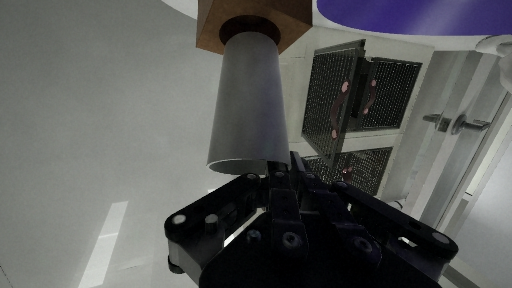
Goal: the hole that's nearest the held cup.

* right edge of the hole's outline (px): x=280, y=39
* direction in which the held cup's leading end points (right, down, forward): [0.01, -0.95, 0.32]
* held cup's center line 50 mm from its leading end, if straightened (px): x=249, y=104
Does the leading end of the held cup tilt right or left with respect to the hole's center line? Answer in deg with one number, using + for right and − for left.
-0.4
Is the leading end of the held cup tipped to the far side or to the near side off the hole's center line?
far side
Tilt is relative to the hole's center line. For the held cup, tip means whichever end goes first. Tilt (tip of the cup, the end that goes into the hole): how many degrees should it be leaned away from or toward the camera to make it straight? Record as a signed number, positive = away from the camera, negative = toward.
-12.2°
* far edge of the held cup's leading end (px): x=250, y=72
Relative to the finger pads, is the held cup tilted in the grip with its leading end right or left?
left
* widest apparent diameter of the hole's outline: 62 px
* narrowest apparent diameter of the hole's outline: 40 px
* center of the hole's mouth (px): x=250, y=38
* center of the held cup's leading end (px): x=251, y=54
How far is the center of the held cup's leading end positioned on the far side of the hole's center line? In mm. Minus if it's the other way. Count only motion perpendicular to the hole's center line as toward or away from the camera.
+7.2
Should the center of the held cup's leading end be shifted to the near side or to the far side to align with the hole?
near side
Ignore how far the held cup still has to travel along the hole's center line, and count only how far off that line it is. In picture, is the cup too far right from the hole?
Yes
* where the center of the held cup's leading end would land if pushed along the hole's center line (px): x=251, y=43
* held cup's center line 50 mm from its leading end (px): x=250, y=99
